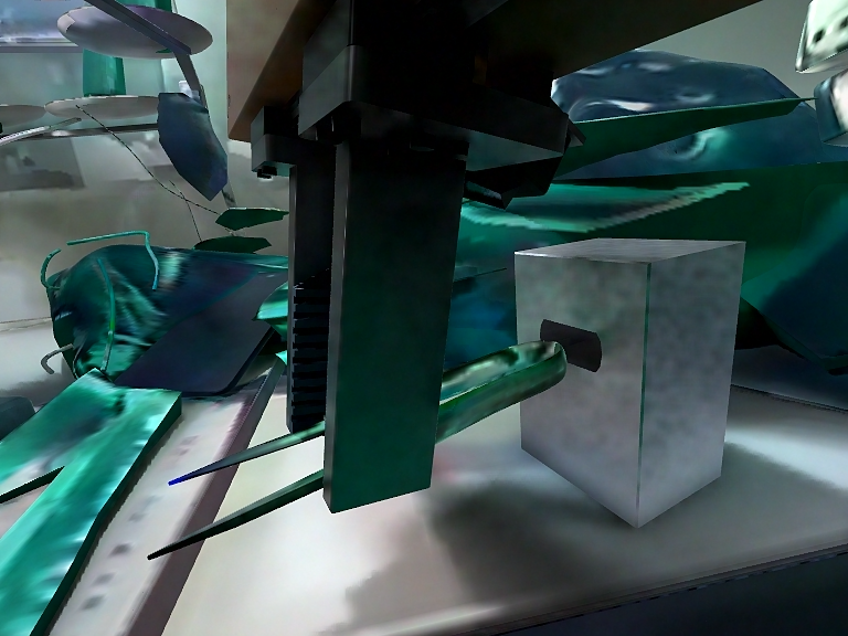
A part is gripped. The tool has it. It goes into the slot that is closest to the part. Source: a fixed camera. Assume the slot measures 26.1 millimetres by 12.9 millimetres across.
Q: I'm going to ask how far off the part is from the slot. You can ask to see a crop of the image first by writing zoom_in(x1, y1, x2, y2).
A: zoom_in(410, 230, 640, 460)
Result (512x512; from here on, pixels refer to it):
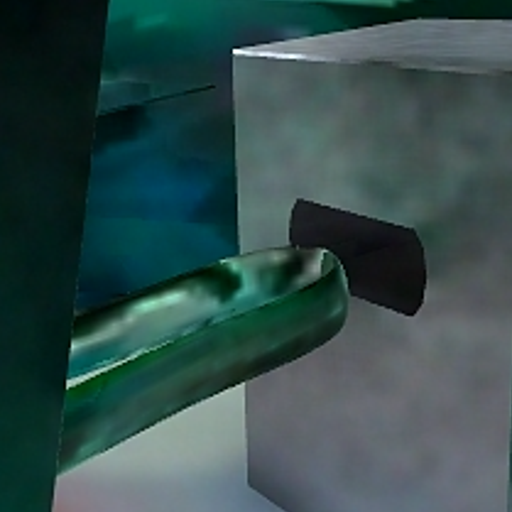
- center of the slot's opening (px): (351, 254)
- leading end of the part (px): (333, 276)
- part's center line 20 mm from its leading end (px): (223, 321)
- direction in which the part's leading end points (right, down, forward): [0.88, -0.27, 0.39]
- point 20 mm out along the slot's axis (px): (244, 287)
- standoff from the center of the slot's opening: 0.31 cm
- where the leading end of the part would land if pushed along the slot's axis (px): (348, 271)
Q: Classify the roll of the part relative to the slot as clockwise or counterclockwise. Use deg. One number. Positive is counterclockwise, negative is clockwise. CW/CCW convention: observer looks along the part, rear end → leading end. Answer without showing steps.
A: 0.0
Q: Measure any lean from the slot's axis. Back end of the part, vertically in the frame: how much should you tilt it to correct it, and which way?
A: 3.7°, up
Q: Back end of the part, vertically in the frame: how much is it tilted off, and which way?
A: 3.7°, down
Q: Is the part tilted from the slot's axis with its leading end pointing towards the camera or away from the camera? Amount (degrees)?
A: 3.1° towards
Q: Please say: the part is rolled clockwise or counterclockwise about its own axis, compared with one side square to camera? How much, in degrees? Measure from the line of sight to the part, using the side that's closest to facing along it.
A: 31.2° clockwise
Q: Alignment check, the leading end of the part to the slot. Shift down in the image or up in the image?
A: up
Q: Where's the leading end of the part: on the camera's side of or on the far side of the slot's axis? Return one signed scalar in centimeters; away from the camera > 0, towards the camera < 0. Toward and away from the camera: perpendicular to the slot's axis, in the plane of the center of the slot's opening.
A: 0.18
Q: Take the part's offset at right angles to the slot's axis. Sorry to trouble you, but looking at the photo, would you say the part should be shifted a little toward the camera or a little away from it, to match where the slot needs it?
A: toward
